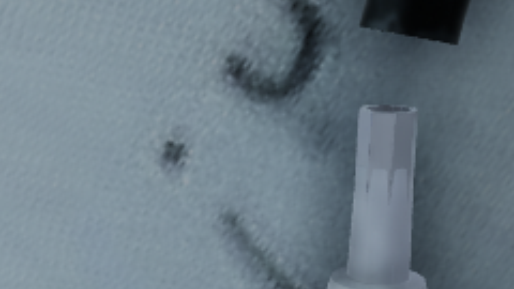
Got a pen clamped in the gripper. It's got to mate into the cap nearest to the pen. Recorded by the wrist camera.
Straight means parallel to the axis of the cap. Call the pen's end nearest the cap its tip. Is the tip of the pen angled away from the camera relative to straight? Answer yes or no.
no

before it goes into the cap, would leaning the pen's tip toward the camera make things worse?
yes

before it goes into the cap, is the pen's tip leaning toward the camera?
yes

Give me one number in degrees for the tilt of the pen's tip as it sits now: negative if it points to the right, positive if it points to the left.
+10°
